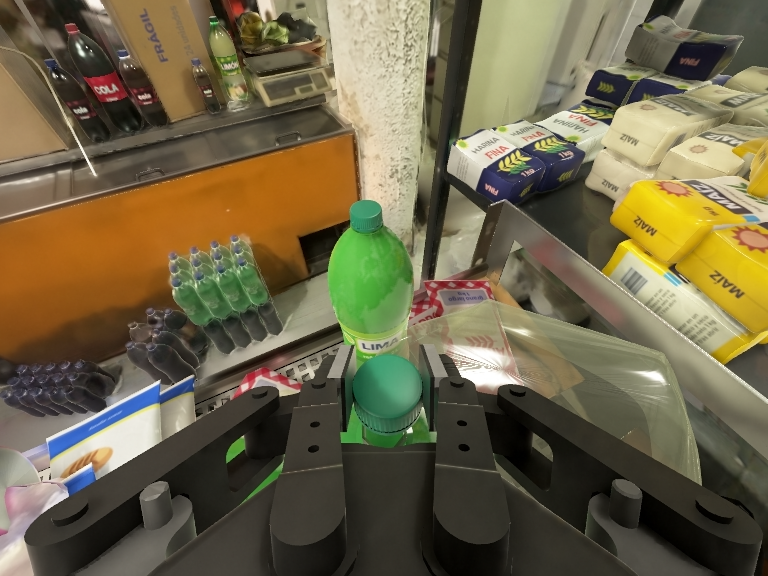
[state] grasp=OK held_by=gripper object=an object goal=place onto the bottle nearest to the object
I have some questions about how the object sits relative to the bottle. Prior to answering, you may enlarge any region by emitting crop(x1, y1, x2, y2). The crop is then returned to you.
crop(310, 350, 450, 490)
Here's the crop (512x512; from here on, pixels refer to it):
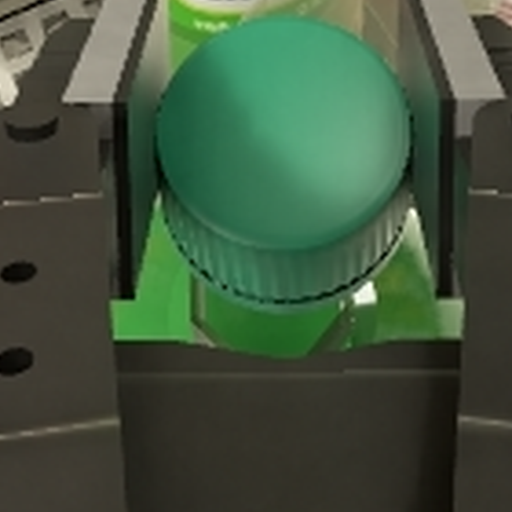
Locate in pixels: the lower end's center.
[285, 185]
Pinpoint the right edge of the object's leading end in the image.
[409, 178]
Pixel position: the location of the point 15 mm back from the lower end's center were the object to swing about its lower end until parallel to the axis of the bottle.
[283, 135]
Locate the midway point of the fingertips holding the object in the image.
[284, 70]
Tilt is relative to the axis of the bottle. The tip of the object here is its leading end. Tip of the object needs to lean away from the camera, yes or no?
Yes
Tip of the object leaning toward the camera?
Yes
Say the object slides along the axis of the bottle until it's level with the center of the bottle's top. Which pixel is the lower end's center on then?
[288, 277]
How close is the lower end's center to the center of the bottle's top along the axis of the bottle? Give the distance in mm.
35.9 mm
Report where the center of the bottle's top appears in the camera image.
[270, 279]
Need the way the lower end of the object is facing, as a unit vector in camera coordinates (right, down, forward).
[0.02, 0.71, 0.71]
